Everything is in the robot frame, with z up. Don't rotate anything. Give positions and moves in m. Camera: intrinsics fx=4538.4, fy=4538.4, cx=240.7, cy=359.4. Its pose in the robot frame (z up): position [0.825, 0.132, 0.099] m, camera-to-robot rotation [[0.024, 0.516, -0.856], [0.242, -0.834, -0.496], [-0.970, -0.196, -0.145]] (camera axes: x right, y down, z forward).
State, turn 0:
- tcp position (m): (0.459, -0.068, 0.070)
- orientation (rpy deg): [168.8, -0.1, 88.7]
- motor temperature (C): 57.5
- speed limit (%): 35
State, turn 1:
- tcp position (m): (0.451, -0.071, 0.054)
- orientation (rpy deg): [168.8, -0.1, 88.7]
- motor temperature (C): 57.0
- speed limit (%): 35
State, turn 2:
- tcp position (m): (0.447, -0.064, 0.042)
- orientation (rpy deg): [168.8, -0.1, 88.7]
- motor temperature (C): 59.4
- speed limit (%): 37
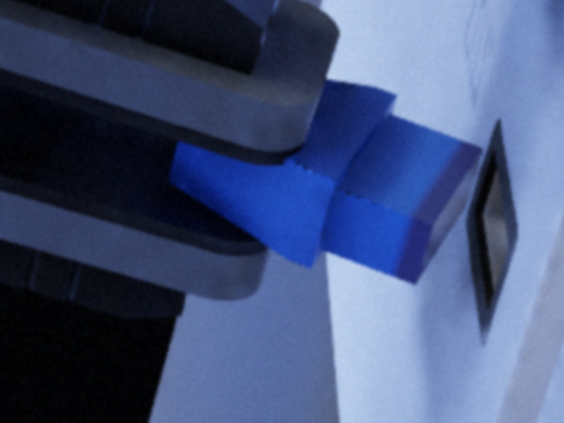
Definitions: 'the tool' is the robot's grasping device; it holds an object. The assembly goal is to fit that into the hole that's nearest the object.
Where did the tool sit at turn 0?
(0.459, -0.068, 0.070)
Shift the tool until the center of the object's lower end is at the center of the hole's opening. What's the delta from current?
(-0.002, -0.002, -0.005)
